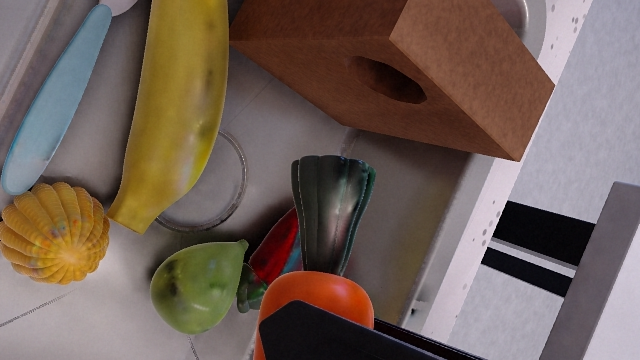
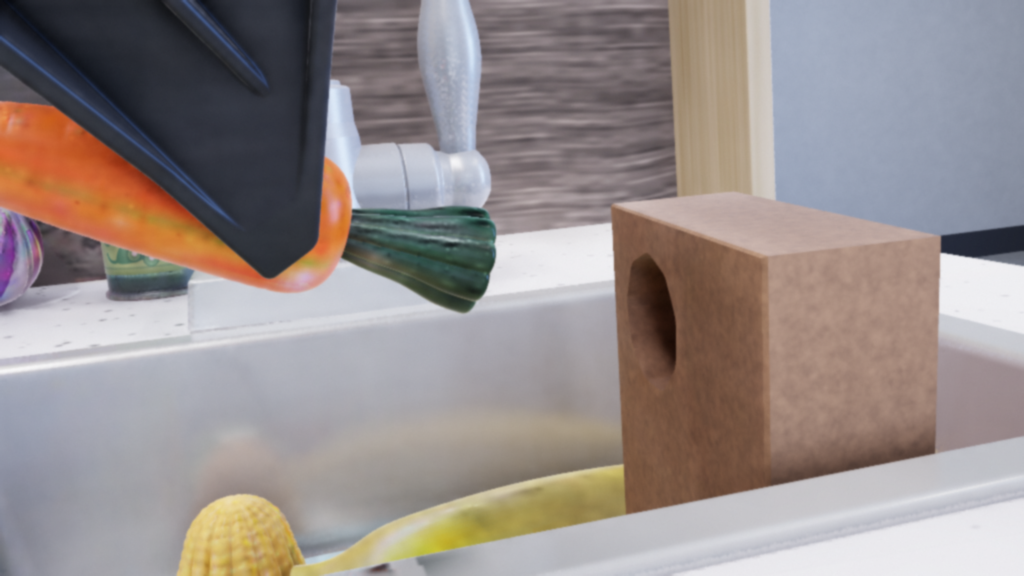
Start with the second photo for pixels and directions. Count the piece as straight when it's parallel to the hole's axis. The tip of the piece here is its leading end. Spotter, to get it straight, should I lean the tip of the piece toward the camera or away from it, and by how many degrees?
Toward the camera, 12°
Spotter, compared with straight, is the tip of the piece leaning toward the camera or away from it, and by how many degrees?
Away from the camera, 12°
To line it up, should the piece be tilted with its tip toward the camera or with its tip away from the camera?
Tilt it 12° with its tip toward the camera.
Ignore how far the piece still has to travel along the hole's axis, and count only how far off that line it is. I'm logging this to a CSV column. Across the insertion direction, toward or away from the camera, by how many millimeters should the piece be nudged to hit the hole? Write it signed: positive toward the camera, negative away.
10
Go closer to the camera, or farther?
Closer.
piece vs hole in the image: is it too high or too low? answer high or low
high
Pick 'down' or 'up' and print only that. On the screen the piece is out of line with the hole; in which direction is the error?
up
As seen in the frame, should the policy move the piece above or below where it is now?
Below
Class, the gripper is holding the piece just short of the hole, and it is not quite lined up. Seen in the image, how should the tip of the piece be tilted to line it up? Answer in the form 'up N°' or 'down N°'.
up 18°
